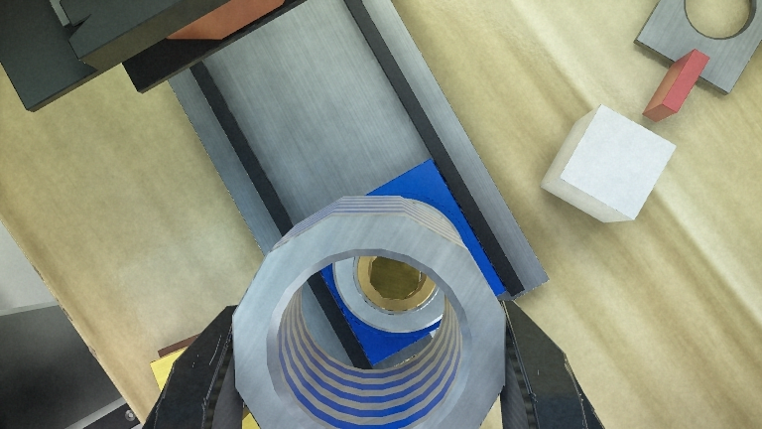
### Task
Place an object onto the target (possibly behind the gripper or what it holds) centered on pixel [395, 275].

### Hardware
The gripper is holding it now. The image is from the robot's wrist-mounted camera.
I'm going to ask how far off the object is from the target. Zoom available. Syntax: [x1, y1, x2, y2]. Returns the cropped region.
[160, 109, 480, 429]
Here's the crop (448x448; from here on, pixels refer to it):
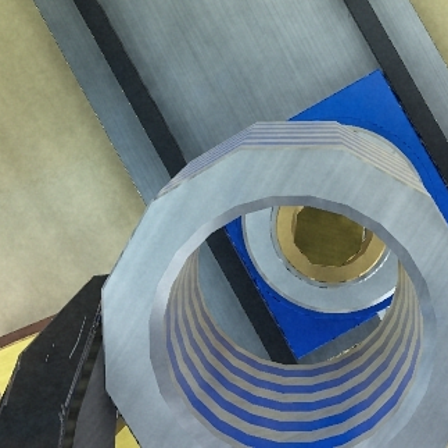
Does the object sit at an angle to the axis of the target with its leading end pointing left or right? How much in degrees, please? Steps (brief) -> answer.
Leading end at (298, 265)
30 mm back along its center line: (294, 310)
If it were straight, that would be at (287, 282)
The difference has a component of 7.0 px right
At about 7.51 px/mm, that's 7.0 / 7.51 = 0.9 mm
Its back end leans asin(0.9 / 30) = 2° that way, so its leading end points left
Answer: 2° left
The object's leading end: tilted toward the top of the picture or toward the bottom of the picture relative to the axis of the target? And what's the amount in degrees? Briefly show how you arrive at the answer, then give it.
Leading end at (298, 265)
30 mm back along its center line: (294, 310)
If it were straight, that would be at (287, 282)
The difference has a component of 28.3 px toward the bottom of the picture
At about 7.57 px/mm, that's 28.3 / 7.57 = 3.7 mm
Its back end leans asin(3.7 / 30) = 7° that way, so its leading end points toward the top of the picture
Answer: 7° up
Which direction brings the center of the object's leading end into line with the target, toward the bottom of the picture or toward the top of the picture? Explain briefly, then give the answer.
Leading end at (298, 265), target at (329, 232)
Gap along the axis ≈ 5.8 mm
Pushed straight on, it lands at (299, 262)
Its miss has a component of 30.4 px toward the bottom of the picture
Scale that way ≈ 6.09 px/mm
Offset = 30.4 / 6.09 = 5.0 mm
Answer: Up
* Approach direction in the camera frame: [0.04, 0.03, 1.00]
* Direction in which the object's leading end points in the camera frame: [0.00, -0.09, 1.00]
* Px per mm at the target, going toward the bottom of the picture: 6.1
